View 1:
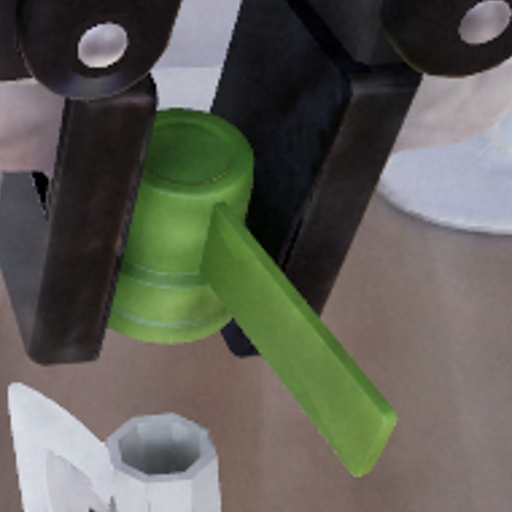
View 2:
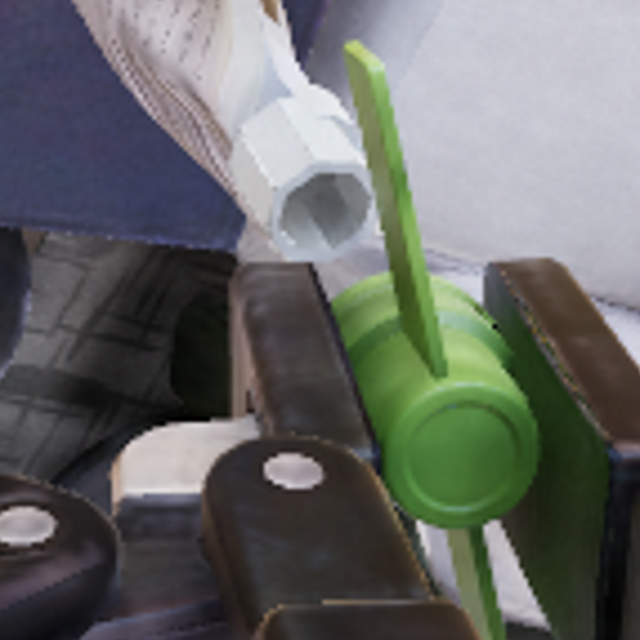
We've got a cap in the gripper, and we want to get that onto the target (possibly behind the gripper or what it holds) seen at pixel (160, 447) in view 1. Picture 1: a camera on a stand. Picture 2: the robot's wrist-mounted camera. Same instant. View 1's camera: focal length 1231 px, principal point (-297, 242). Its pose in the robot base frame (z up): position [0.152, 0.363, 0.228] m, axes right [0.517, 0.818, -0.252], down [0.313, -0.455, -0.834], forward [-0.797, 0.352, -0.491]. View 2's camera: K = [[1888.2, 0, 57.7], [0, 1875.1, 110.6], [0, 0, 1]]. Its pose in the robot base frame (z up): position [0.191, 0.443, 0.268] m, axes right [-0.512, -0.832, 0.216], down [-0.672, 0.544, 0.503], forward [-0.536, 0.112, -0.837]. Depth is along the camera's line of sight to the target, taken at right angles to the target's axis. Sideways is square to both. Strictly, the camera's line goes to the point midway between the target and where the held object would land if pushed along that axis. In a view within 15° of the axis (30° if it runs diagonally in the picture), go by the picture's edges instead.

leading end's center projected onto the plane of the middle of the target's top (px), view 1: (169, 439)
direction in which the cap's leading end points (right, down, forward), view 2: [-0.10, -0.24, 0.97]
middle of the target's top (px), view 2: (324, 212)
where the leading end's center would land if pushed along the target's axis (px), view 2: (310, 222)
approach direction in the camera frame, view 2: [-0.22, -0.50, 0.84]
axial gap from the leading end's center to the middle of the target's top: 23.2 mm

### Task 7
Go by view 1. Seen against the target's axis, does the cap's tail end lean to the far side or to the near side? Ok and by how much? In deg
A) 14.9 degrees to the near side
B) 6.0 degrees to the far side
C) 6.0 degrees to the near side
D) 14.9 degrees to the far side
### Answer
A

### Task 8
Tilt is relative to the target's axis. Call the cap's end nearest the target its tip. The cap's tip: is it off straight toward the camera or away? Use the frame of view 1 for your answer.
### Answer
Away, by 14.9°.
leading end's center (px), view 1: (155, 280)
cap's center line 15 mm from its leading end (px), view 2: (447, 433)
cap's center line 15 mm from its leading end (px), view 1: (175, 184)
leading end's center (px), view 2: (396, 365)

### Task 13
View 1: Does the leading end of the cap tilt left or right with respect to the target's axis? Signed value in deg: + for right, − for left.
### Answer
-10.3

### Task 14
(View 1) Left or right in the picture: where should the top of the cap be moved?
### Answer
Left
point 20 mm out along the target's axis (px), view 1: (147, 311)
